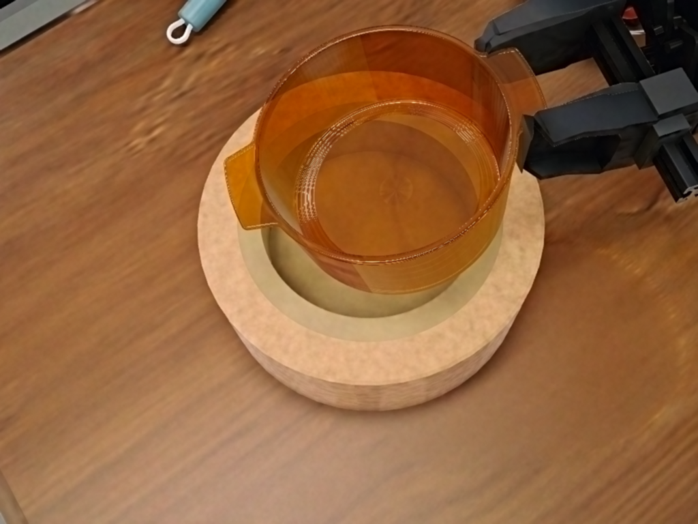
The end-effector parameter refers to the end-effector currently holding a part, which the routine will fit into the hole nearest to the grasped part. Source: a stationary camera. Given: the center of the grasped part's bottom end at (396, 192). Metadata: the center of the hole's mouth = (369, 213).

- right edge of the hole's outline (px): (479, 211)
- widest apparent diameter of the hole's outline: 219 px
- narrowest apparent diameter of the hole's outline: 197 px
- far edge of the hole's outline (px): (368, 120)
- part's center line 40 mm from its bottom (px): (380, 137)
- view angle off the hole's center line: 26°
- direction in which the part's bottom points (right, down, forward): [0.19, 0.34, 0.92]
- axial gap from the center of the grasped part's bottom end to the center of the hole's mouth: 14 mm
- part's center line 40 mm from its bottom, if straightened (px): (398, 132)
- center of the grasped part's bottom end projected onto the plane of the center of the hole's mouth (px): (396, 210)
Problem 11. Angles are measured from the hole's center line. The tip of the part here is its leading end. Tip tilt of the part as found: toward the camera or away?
As found, the tip is tilted 2° away from the camera.
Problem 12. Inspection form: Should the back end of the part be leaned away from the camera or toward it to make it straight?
The back end should be leaned 2° away from the camera.
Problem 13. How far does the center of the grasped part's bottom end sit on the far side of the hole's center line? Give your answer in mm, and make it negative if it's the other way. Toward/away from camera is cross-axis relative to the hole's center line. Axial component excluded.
1
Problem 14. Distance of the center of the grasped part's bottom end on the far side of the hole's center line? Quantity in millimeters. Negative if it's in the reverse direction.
1
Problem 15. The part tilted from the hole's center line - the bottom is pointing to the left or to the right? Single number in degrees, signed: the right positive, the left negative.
8
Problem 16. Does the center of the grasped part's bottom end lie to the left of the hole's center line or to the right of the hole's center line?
right
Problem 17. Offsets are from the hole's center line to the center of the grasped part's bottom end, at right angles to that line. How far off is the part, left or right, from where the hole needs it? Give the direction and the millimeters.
10 mm right
